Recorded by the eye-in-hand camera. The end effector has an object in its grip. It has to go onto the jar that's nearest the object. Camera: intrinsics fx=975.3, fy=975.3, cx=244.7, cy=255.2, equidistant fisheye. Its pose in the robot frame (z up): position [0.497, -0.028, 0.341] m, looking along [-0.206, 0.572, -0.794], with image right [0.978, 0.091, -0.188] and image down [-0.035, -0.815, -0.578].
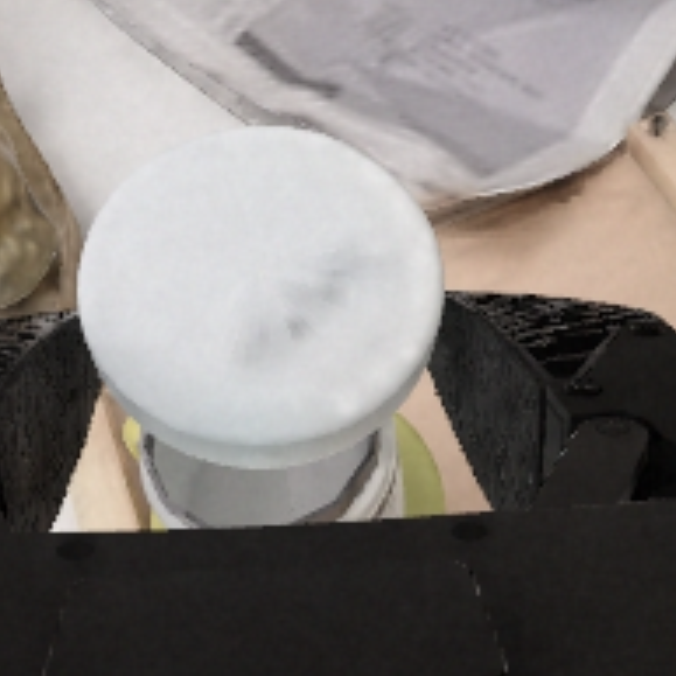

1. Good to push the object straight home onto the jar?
Not yet. Swing the object's top 7° to the left and 7° further from the camera, pivoting on its leading end. Shift the object 8.7 mm to the left and 5.2 mm further from the camera. Then guide it straight on.
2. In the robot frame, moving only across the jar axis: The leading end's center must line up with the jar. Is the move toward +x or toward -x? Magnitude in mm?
-x, 10.0 mm
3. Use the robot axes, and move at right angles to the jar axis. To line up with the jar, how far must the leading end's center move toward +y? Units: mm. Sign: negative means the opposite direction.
1.5
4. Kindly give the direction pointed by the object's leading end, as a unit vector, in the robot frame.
[-0.16, 0.07, -0.98]
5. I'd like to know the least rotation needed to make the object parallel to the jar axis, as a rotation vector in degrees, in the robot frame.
[-4, -9, 0]
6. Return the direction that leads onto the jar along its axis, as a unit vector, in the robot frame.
[0.00, 0.00, -1.00]
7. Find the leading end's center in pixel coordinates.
(261, 300)
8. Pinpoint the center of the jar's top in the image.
(256, 421)
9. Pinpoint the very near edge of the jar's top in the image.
(295, 530)
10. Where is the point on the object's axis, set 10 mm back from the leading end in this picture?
(260, 270)
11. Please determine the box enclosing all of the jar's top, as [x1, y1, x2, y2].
[138, 318, 378, 536]
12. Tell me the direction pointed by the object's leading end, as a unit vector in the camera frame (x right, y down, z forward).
[0.04, 0.51, 0.86]
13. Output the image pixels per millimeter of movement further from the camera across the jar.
4.1
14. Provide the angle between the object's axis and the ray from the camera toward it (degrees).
28°
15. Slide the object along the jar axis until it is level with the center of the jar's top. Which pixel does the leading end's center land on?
(302, 427)
